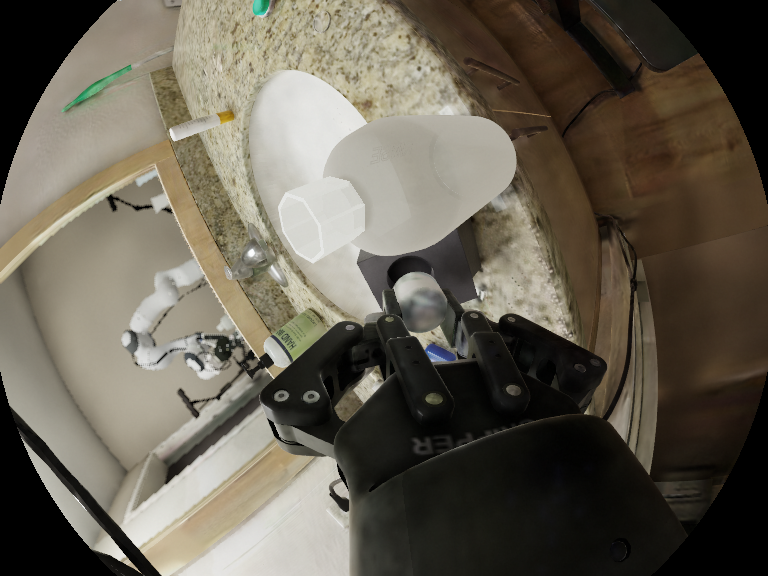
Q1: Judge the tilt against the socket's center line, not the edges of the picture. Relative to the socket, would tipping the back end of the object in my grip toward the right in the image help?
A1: No

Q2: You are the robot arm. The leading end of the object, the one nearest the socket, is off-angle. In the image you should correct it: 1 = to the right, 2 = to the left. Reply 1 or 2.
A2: 1

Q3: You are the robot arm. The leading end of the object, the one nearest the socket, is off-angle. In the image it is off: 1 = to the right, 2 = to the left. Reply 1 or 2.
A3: 2

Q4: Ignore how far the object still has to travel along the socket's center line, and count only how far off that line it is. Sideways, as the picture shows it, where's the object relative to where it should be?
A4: Too far right

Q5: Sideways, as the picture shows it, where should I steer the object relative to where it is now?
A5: Further left

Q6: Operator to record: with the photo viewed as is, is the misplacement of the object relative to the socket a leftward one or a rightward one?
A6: Rightward

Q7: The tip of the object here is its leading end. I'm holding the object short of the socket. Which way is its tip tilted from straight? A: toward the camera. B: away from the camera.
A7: B

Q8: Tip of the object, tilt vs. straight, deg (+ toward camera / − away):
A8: -4.2°

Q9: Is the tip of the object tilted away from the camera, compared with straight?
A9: Yes

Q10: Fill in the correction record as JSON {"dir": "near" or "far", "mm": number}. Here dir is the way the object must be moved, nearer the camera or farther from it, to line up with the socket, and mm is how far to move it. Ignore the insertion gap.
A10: {"dir": "near", "mm": 1.2}

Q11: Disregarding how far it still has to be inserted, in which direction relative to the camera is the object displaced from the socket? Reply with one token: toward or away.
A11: away
